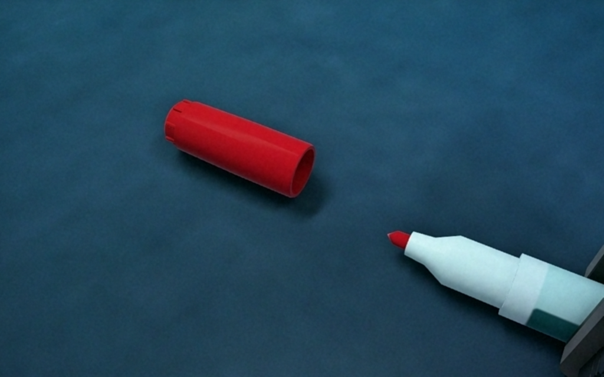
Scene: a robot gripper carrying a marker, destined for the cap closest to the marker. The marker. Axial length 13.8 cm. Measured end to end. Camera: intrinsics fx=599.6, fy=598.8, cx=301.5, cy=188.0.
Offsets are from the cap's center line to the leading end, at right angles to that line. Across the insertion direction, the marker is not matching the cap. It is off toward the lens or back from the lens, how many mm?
Toward the lens, 2.3 mm.
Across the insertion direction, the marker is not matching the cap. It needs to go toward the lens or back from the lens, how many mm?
Back from the lens, 2.3 mm.
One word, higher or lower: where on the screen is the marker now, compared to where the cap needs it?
lower
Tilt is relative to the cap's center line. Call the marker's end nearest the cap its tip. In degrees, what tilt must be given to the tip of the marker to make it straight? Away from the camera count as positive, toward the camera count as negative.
-2°
